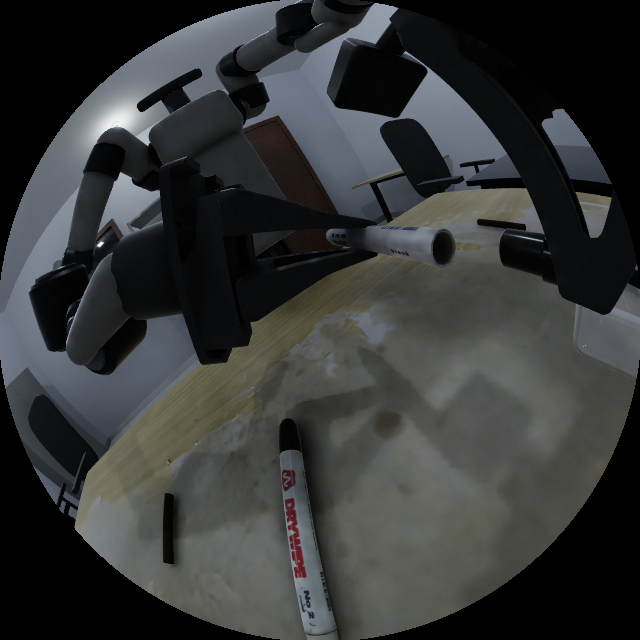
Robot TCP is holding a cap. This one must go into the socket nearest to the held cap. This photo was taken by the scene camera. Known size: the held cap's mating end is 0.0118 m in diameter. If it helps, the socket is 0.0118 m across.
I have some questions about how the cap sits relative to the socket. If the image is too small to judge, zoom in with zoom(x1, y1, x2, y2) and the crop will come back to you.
zoom(410, 170, 580, 340)
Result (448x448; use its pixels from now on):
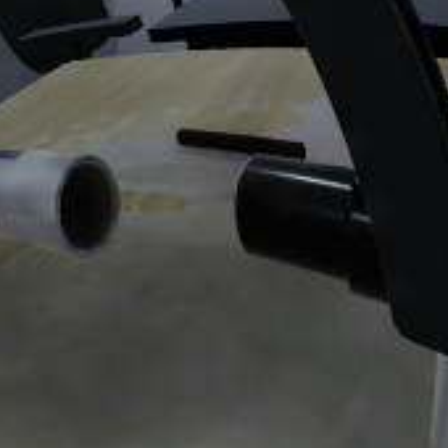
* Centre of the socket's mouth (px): (90, 207)
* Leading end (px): (254, 205)
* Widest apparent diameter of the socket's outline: 89 px
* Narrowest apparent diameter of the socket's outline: 57 px
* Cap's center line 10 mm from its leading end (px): (329, 220)
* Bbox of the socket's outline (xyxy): [60, 162, 117, 251]
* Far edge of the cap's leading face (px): (273, 210)
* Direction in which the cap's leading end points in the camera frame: [-0.30, -0.34, 0.89]
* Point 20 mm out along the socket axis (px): (216, 234)
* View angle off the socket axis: 49.6 degrees
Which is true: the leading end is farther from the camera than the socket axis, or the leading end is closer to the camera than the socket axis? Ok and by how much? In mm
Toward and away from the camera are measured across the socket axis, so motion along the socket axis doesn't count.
Farther, 5.2 mm
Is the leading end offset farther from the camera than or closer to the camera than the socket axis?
Farther
